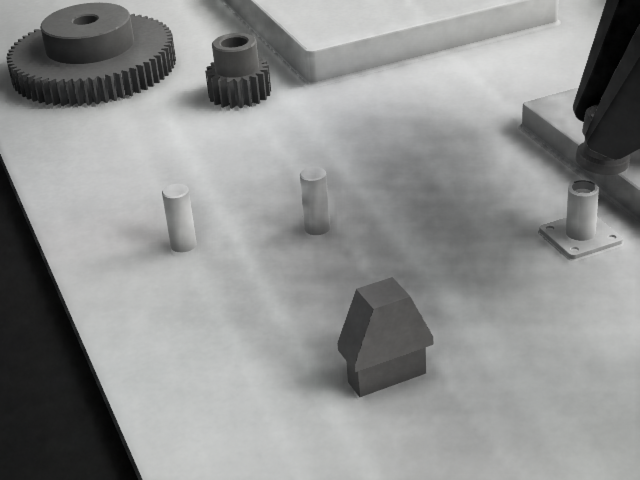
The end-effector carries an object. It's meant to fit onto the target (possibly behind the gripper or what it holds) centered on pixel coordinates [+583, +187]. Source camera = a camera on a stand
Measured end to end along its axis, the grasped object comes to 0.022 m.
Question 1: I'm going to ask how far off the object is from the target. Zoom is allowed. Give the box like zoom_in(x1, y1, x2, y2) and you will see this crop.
zoom_in(520, 100, 640, 220)
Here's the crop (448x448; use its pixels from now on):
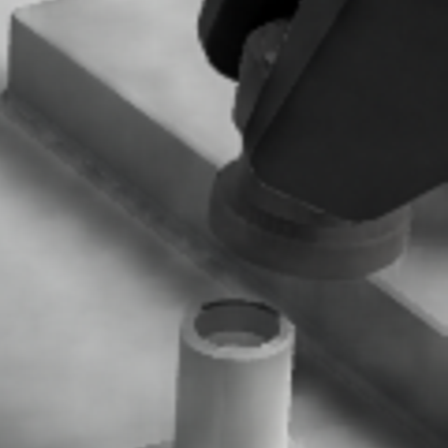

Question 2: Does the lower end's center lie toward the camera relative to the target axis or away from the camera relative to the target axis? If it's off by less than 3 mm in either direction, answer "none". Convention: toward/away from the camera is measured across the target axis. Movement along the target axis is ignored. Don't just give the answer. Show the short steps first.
Lower end at x=304, y=233, target at x=237, y=326
Gap along the axis ≈ 3.7 mm
Pushed straight on, it lands at x=301, y=275
Its miss has a component of 53.7 px away from the camera
Scale that way ≈ 6.82 px/mm
Offset = 53.7 / 6.82 = 7.9 mm
Final answer: Away

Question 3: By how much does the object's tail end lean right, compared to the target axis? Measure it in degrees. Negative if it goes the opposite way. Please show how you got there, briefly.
Lower end at x=304, y=233
10 mm back along its center line: x=327, y=115
If it were straight, that would be at x=313, y=115
The difference has a component of 14.0 px right
At about 13.96 px/mm, that's 14.0 / 13.96 = 1.0 mm
Its tail end leans asin(1.0 / 10) = 6° that way, so its lower end points left
Final answer: +6

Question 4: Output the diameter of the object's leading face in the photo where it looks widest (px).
202

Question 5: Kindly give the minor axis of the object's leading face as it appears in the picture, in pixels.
95

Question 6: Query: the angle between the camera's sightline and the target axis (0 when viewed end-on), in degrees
59

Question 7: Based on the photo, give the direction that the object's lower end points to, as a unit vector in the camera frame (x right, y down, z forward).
[-0.03, 0.83, 0.56]
